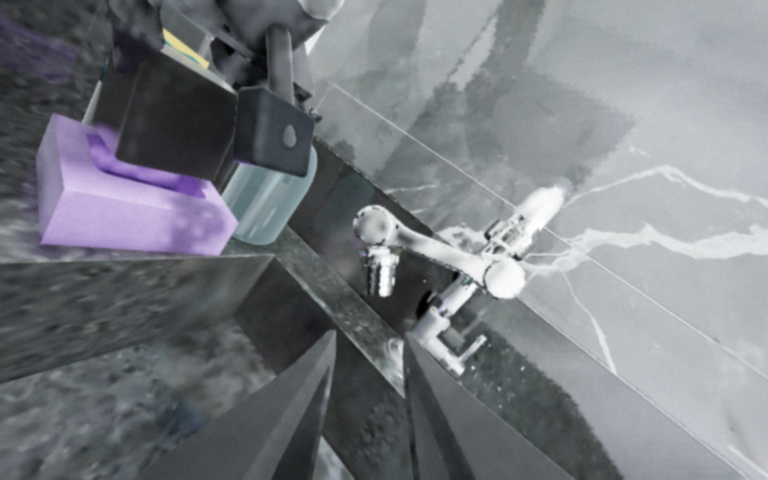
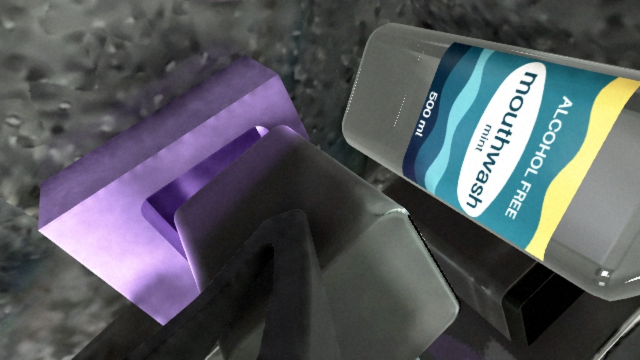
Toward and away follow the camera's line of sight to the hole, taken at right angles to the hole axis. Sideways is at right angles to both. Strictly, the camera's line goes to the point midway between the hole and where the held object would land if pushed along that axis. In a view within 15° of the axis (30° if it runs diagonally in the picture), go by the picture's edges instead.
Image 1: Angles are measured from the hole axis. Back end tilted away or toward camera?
toward

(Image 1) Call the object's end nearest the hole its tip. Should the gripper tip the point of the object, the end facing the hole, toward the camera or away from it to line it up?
Toward the camera

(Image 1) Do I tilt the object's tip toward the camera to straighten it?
Yes.

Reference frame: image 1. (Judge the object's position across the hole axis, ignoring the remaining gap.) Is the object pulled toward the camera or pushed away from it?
pushed

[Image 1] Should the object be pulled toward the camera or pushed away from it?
pulled

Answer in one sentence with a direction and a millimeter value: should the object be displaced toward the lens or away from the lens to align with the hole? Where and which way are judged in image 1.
It should be displaced 12.4 mm toward the lens.

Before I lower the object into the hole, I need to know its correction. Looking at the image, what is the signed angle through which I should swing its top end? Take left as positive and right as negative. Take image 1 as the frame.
-4.6°

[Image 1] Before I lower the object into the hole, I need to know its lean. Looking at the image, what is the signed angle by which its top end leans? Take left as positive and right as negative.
4.6°

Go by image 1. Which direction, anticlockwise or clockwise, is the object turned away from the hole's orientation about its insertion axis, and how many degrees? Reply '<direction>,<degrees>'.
anticlockwise,6.8

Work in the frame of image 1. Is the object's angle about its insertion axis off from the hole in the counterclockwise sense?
Yes.
